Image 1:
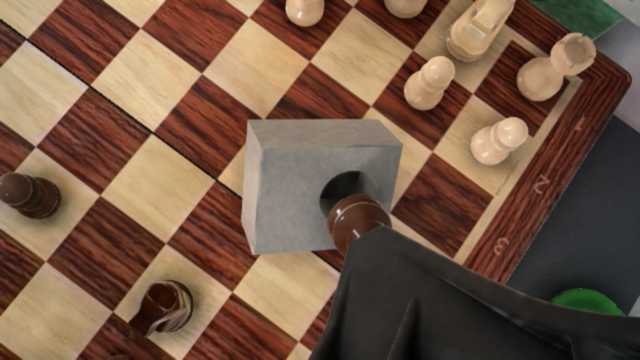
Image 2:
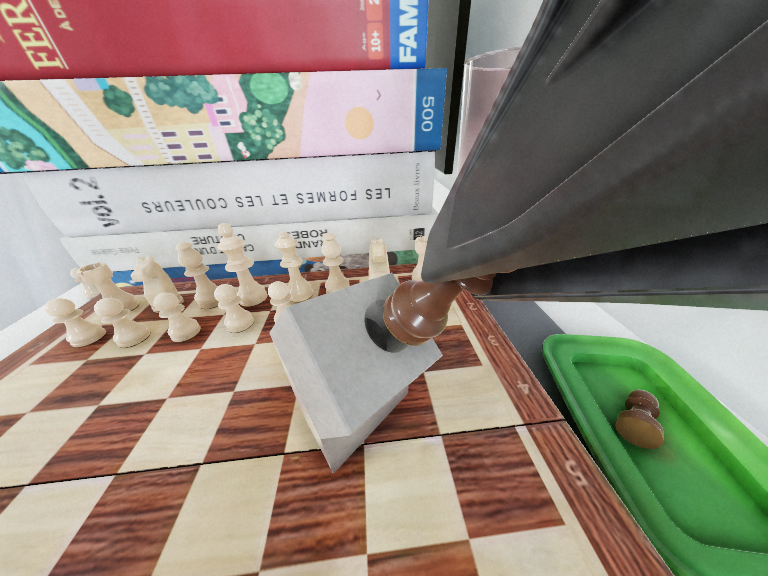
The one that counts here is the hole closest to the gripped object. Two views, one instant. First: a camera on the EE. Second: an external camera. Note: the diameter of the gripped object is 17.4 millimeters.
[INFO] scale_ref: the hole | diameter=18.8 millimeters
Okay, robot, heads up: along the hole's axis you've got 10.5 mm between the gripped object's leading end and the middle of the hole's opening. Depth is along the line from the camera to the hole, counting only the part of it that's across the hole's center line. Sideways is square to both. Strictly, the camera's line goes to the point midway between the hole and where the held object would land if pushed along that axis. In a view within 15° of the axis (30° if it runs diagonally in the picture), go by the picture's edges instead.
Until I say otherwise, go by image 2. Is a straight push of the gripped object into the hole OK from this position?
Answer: Not yet. Tilt the gripped object's rear end 5° toward the bottom of the picture and 4° away from the viewer, pivoting on its leading end. Shift the gripped object 1.5 mm toward the top of the picture and 1.4 mm away from the viewer. Then push it straight in.
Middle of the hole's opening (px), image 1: (348, 198)
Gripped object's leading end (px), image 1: (355, 220)
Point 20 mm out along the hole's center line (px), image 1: (372, 233)
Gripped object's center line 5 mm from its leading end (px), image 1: (360, 228)
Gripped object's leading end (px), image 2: (408, 317)
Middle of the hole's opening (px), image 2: (389, 324)
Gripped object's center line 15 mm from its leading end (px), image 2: (438, 292)
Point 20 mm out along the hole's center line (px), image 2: (429, 298)
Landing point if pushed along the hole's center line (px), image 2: (389, 330)
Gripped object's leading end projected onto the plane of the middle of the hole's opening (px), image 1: (344, 202)
